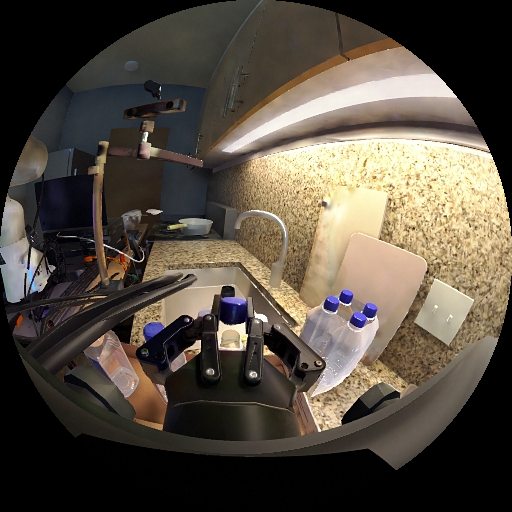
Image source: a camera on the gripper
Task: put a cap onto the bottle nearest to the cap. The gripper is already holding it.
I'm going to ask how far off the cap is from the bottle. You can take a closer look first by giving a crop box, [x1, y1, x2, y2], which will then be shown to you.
[190, 280, 290, 380]
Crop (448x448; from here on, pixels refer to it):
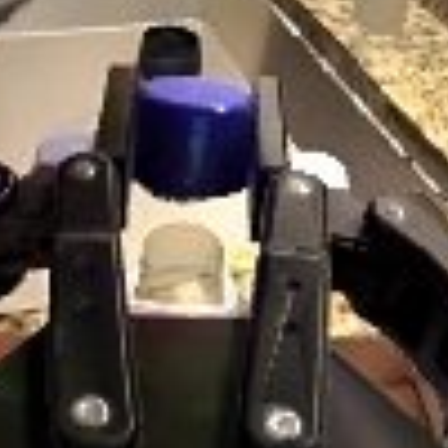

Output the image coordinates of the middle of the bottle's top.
(183, 249)

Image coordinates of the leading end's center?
(188, 176)

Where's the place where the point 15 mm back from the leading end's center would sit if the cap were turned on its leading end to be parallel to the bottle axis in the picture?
(193, 127)

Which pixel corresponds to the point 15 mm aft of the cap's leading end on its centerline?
(194, 117)

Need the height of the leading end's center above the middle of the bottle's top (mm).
37.1

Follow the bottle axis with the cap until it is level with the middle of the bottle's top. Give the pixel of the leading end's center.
(180, 278)

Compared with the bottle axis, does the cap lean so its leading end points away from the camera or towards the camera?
towards

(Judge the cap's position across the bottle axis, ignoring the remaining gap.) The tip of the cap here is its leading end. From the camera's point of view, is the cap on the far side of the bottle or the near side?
The near side

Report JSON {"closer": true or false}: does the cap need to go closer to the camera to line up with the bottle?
{"closer": false}

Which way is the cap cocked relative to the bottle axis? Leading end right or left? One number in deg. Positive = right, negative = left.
-0.1

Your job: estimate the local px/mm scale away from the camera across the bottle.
2.5

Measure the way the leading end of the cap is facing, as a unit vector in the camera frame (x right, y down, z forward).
[-0.11, 0.99, -0.01]
